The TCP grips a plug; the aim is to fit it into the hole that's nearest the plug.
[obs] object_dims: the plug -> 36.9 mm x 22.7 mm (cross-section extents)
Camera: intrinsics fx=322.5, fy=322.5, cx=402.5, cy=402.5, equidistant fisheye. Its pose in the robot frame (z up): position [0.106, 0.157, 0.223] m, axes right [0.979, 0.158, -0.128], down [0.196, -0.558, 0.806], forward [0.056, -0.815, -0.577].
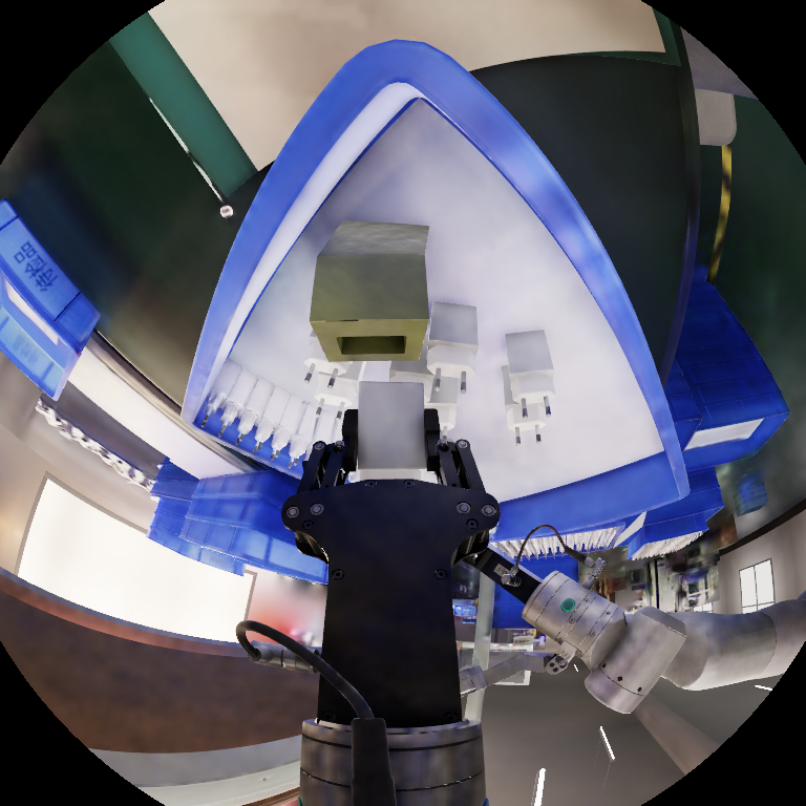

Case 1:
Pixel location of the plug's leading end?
(389, 386)
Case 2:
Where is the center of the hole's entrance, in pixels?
(372, 345)
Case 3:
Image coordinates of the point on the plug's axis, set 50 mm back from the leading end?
(390, 472)
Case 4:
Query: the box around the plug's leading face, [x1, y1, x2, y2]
[358, 380, 424, 392]
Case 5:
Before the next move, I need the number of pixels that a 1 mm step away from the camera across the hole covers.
0.6
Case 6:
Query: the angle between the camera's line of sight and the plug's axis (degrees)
74°
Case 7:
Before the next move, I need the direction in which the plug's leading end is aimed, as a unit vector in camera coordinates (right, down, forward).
[-0.01, -0.97, 0.23]
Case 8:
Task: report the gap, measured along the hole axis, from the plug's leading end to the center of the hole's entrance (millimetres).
26.9 mm
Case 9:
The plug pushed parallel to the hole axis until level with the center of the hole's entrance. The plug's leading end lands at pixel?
(389, 345)
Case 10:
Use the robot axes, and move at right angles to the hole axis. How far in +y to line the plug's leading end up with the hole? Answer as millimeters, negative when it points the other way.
-1.6
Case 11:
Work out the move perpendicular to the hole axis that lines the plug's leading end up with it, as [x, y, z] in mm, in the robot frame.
[-10.3, -1.6, 1.6]
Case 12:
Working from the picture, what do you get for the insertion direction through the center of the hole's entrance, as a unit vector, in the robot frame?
[-0.20, 0.35, -0.92]
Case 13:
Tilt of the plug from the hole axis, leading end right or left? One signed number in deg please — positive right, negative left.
1
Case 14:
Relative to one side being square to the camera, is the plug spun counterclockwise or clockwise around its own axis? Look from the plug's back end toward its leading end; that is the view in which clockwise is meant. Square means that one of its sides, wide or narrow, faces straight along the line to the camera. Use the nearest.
clockwise
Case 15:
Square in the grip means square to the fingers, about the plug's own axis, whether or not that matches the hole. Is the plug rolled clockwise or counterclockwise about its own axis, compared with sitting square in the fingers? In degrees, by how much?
clockwise, 8°
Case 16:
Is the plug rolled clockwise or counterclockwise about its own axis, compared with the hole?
clockwise
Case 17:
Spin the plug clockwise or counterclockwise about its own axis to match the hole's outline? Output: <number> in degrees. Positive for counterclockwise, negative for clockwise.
5
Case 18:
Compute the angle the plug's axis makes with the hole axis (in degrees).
1°
